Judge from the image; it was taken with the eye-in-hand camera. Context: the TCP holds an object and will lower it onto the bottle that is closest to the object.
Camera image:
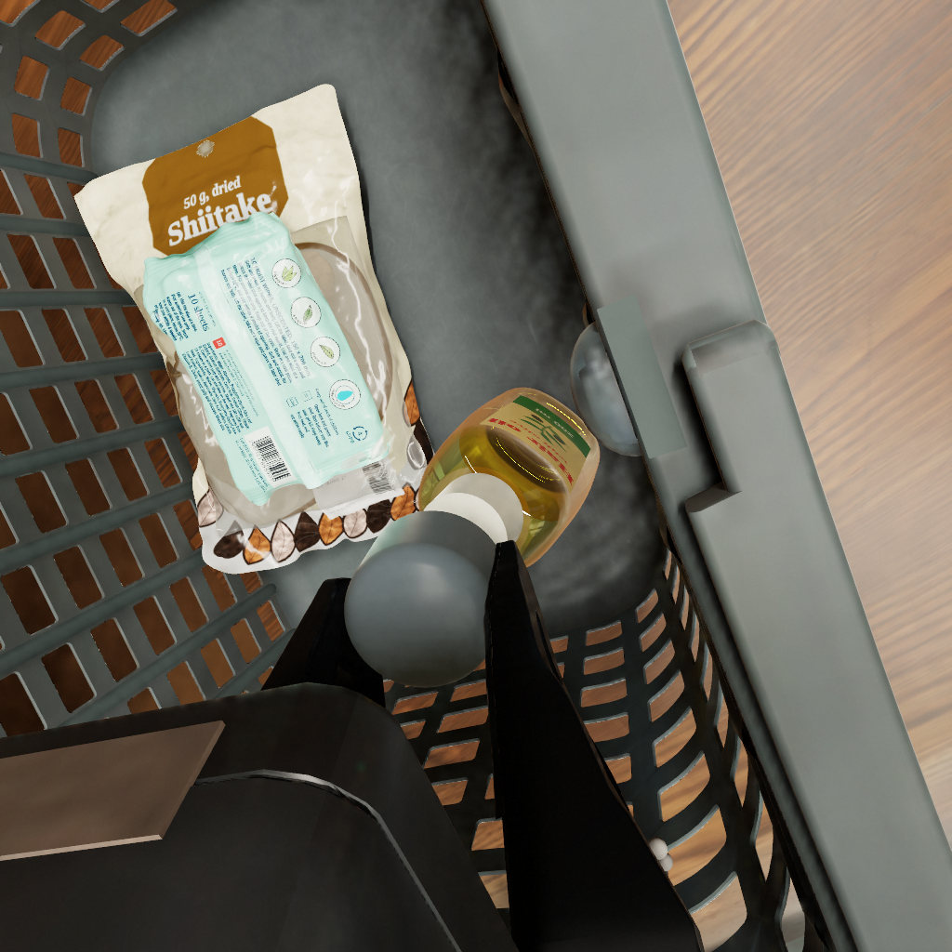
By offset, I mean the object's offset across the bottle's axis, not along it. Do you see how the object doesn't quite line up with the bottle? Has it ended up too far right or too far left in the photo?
It's ended up too far right.
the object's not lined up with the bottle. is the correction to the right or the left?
to the left
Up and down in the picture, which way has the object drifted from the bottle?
Up
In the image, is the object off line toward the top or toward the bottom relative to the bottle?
Toward the top
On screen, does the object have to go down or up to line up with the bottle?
Down
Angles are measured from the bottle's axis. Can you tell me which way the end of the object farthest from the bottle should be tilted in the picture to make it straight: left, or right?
Left
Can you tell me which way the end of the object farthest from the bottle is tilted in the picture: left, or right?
Right
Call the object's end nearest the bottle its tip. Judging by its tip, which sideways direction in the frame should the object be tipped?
Right
